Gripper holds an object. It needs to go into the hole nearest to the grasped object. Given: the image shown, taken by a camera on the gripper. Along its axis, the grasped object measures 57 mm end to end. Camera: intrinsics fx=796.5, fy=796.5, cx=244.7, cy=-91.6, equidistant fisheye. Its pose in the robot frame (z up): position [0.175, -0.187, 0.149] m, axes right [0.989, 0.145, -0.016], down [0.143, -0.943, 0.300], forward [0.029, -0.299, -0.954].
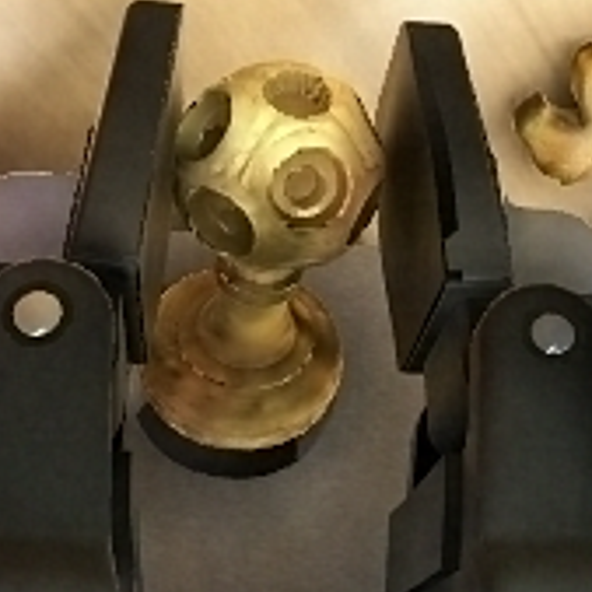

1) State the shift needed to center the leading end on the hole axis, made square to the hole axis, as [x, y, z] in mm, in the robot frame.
[-0.1, -0.1, 0.3]
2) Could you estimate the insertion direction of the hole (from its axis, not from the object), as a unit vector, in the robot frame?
[0.00, -0.97, -0.24]
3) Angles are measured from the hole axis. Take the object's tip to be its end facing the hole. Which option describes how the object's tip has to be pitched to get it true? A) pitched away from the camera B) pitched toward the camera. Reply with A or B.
A
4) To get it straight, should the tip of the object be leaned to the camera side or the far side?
Lean it 7° to the far side.
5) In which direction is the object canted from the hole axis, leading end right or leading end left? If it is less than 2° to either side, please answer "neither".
Right
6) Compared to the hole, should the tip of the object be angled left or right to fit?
Left.
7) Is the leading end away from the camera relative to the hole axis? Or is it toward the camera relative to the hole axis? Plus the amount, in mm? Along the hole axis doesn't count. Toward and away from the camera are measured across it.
Away, 0.4 mm
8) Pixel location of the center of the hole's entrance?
(233, 382)
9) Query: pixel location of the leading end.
(237, 369)
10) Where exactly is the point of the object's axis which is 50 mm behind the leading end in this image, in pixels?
(286, 141)
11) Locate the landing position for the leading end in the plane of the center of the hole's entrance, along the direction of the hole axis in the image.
(234, 380)
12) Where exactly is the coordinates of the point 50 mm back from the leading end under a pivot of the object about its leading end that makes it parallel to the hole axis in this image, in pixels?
(295, 182)
